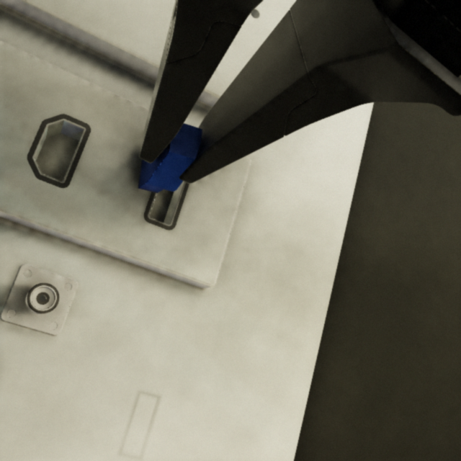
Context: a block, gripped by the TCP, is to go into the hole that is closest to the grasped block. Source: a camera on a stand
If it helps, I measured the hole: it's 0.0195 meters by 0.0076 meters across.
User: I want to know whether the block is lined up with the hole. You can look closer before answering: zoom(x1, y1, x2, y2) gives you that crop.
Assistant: zoom(60, 60, 260, 260)
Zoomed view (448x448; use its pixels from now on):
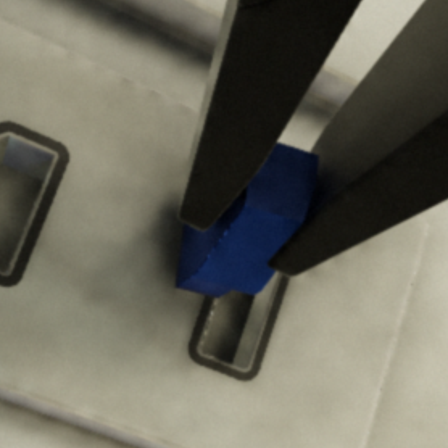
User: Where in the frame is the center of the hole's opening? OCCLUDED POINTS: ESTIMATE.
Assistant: (243, 300)
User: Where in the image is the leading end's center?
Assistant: (204, 233)
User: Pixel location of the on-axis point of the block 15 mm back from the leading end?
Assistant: (247, 204)
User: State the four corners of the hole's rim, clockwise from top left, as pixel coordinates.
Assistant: (240, 232), (286, 252), (246, 370), (199, 351)
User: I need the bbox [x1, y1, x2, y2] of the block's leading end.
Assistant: [174, 169, 233, 298]
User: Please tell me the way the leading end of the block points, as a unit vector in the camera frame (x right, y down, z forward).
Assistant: [-0.52, 0.15, 0.84]
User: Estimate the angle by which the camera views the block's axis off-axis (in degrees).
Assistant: 28
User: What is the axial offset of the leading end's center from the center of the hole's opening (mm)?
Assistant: 3.0
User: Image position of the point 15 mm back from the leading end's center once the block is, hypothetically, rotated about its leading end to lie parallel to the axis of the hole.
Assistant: (233, 202)
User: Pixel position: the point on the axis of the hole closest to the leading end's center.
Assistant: (249, 296)
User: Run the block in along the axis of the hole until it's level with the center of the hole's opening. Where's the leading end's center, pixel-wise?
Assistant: (199, 239)
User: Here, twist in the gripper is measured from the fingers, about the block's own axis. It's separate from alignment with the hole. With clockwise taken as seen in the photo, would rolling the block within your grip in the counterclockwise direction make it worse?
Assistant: Yes
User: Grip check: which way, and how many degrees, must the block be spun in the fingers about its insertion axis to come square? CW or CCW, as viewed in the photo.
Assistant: CW 12°
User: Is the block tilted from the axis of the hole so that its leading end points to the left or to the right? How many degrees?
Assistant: 8 deg left
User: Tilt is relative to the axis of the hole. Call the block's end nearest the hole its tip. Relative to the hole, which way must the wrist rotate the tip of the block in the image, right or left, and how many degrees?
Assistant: Right, 8 degrees
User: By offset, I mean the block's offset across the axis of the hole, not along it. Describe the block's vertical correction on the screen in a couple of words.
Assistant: Move it down
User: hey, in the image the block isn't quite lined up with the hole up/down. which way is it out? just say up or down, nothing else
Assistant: up
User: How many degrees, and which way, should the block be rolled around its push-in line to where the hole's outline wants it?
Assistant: 11° clockwise.
